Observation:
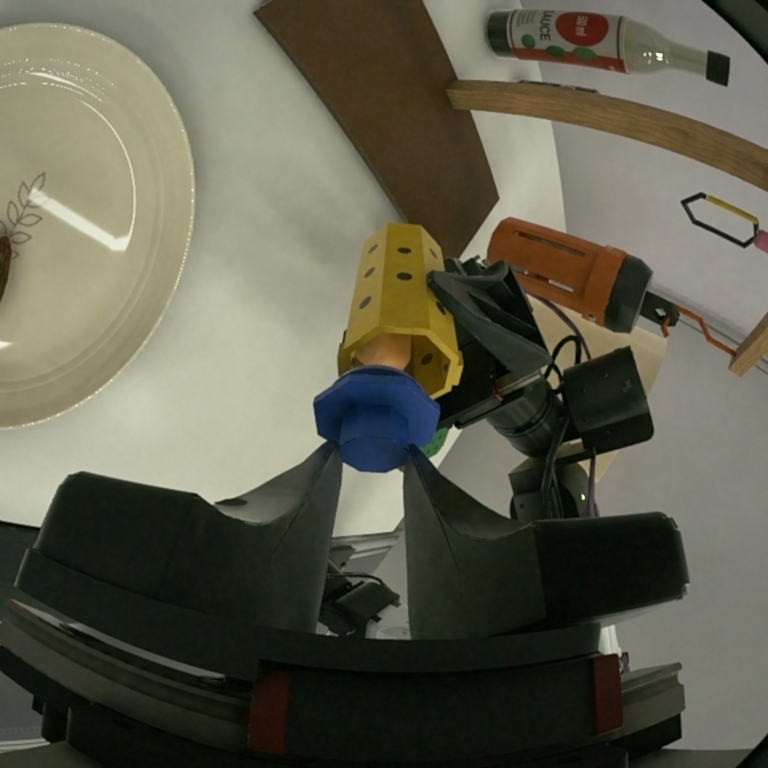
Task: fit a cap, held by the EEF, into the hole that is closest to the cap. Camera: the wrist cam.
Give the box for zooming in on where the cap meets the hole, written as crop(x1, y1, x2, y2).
crop(280, 260, 510, 490)
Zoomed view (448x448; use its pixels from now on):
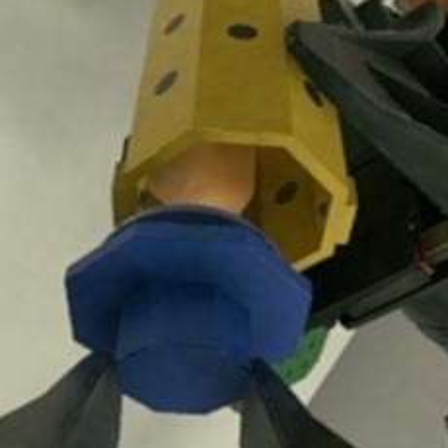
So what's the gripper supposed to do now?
Shift the cap 0.0084 m right and 0.0049 m closer to the camera. Then slide it straight in.
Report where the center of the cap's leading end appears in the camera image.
(189, 263)
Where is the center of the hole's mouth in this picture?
(232, 217)
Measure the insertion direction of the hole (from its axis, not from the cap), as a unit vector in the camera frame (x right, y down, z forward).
[0.04, -0.73, 0.68]
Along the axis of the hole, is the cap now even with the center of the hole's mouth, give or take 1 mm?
no
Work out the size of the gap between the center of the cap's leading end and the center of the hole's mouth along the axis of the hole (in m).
0.0091 m
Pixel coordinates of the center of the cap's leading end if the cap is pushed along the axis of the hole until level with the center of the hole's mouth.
(192, 231)
